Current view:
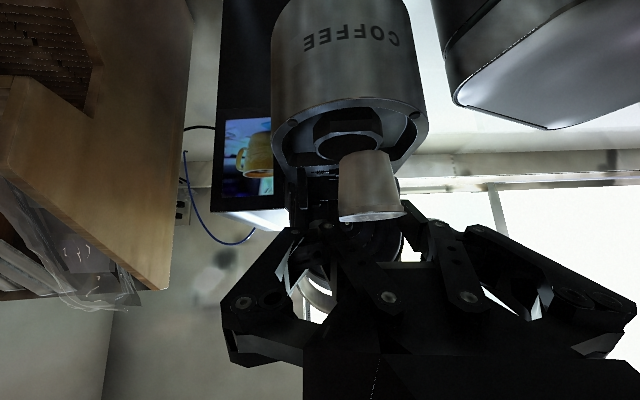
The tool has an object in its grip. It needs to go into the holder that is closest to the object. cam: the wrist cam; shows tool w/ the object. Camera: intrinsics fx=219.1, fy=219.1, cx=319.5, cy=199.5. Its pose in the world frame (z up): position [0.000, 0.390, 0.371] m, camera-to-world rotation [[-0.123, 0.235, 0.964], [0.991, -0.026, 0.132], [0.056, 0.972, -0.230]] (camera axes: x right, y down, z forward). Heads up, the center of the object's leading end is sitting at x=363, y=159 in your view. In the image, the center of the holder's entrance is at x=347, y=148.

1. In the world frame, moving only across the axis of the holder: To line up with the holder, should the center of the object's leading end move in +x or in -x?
+x
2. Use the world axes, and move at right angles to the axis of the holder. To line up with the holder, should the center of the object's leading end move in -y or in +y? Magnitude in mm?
10.0 mm -y
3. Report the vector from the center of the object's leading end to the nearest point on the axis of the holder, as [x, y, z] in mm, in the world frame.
[6.9, -10.0, 0.0]
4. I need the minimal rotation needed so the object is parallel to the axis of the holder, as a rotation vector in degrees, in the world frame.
[1, -2, 0]
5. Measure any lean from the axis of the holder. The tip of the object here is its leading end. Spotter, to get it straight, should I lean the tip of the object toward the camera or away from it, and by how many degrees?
Away from the camera, 2°
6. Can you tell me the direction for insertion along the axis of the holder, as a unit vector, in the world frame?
[0.00, 0.00, -1.00]
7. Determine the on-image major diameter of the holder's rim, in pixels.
59
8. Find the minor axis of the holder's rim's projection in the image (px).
26
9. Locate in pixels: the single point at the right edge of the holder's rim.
x=376, y=143
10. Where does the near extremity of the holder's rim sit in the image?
x=344, y=133
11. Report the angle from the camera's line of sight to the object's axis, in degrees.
69
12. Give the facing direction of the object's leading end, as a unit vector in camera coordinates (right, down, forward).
[-0.06, -0.98, 0.20]
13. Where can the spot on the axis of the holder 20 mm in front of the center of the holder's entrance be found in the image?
x=349, y=171
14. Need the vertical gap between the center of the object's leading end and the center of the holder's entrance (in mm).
12.7
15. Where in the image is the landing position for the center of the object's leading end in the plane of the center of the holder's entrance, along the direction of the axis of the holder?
x=362, y=144
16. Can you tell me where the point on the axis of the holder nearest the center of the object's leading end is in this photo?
x=348, y=163
